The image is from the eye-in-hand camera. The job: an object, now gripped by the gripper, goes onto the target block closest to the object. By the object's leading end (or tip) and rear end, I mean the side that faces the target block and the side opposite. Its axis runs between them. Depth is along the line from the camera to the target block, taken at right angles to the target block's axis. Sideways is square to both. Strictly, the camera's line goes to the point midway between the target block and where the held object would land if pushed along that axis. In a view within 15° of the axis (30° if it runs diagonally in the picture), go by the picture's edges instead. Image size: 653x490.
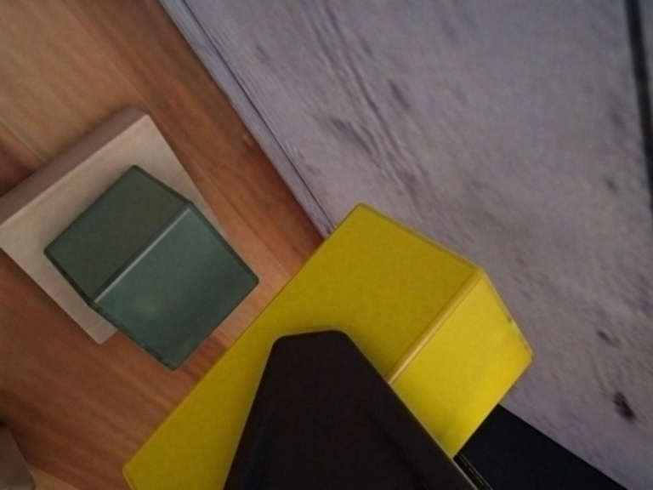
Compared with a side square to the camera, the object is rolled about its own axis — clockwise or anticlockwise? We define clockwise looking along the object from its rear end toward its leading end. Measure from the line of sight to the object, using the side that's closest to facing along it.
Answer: anticlockwise
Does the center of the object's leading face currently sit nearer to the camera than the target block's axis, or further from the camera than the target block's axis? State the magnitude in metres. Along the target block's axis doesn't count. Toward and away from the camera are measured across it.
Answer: 0.004 m further
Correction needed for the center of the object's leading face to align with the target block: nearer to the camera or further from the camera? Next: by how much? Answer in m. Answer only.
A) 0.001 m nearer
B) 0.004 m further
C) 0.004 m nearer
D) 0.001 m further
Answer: C
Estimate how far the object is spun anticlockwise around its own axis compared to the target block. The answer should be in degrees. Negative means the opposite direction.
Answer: 4
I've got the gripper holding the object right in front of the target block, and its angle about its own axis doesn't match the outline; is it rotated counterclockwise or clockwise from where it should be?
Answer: It's rotated 4° counterclockwise from where it should be.
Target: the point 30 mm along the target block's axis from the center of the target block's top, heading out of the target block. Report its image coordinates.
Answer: [260, 360]
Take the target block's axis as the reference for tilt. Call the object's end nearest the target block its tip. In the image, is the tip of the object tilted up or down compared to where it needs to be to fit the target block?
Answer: up
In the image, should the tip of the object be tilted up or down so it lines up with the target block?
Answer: down
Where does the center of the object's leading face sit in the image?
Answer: [287, 365]
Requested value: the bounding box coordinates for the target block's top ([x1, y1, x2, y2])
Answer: [84, 198, 264, 377]
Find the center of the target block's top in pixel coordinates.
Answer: [183, 292]
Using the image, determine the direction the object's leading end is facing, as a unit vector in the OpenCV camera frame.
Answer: [-0.58, -0.38, 0.72]
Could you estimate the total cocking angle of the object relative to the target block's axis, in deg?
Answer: 3
